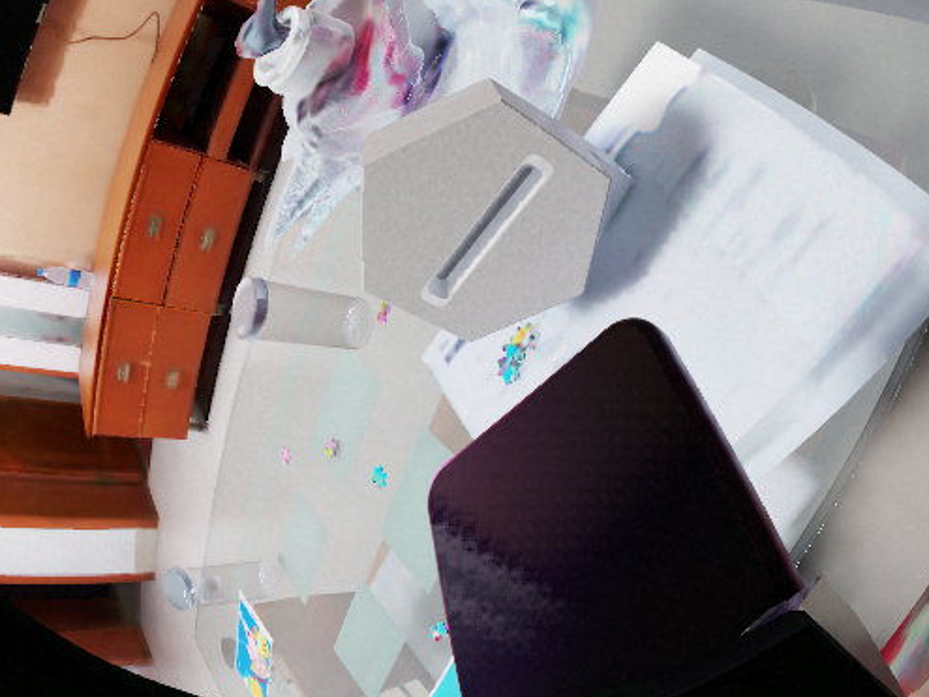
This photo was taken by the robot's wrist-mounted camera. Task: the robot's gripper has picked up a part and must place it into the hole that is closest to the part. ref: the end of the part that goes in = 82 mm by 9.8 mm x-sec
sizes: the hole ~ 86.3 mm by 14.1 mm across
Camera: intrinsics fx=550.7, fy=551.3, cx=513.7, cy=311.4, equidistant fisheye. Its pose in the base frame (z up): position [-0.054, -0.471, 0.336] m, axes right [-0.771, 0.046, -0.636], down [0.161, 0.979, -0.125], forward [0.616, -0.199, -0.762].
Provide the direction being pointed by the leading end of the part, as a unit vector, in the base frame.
[0.52, -0.79, -0.34]
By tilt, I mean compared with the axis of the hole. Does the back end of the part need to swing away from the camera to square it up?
No
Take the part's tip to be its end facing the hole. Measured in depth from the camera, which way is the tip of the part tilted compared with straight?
Toward the camera
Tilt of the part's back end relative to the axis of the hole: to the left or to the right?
Right
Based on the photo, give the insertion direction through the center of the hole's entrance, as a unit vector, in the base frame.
[0.52, -0.75, -0.41]
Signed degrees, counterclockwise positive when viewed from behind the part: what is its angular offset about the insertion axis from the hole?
-5
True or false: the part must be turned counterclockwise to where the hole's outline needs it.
True
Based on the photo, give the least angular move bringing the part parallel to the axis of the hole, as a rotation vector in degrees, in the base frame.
[4, 2, 1]
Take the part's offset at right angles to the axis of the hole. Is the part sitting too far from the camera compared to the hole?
No
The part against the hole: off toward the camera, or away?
toward the camera
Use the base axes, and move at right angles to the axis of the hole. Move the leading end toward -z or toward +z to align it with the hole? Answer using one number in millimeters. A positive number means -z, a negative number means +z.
21.1
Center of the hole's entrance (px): (483, 235)
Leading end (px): (527, 404)
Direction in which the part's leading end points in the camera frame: [-0.22, -0.64, 0.73]
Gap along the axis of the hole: 141.1 mm
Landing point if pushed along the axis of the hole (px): (468, 181)
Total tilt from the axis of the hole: 4°
